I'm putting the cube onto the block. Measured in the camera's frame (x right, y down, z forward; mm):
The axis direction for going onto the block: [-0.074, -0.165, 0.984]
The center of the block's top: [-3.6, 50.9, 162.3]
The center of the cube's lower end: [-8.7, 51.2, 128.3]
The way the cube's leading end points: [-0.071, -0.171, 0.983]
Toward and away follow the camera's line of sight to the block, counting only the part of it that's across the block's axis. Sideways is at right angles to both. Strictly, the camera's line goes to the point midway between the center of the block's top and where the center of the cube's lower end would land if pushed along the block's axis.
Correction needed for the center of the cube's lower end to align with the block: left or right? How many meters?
0.007 m right
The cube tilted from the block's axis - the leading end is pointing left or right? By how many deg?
0 degrees
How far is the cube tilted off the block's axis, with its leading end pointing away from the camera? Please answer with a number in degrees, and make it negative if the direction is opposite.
0
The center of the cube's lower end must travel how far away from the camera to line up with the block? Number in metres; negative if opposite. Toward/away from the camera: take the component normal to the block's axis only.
0.006
